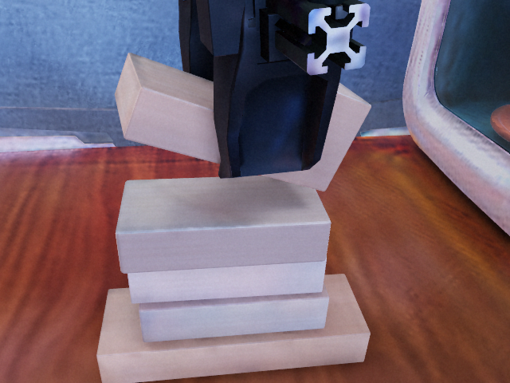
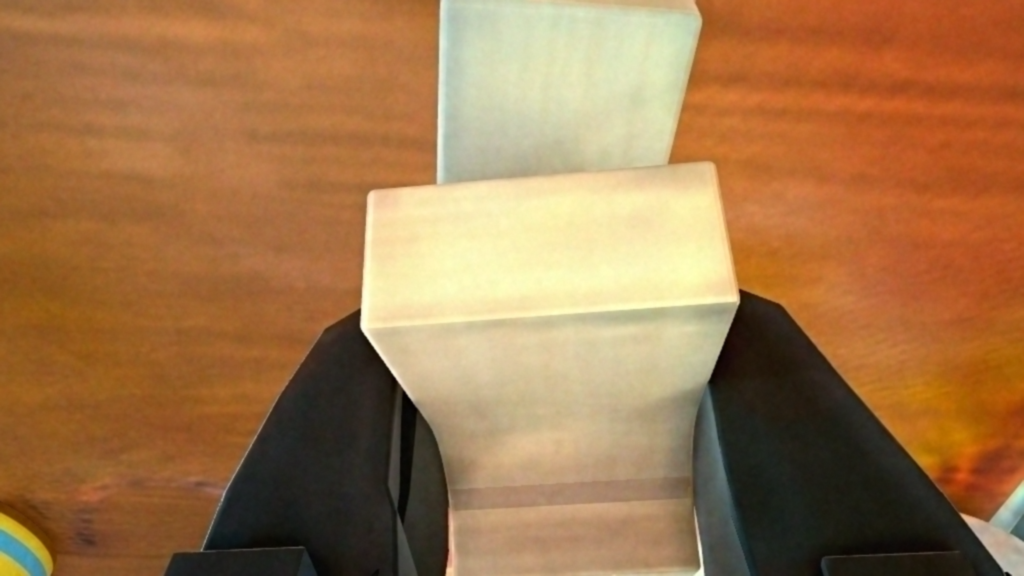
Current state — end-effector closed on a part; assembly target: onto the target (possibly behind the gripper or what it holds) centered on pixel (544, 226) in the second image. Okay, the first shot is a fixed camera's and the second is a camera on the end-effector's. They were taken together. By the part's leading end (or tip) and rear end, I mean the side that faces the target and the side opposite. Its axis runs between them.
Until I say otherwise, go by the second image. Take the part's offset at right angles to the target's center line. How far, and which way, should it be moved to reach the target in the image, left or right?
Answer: 0.8 mm left

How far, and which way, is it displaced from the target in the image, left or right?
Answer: 0.8 mm right

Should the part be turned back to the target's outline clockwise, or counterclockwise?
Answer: clockwise

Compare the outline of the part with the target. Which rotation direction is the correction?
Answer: Clockwise

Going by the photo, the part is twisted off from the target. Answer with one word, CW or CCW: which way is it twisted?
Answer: CCW

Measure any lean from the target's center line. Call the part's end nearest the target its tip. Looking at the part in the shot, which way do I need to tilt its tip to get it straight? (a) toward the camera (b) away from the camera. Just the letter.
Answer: b

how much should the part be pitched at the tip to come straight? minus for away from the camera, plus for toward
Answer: -23°

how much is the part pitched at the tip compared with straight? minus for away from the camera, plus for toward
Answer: +23°
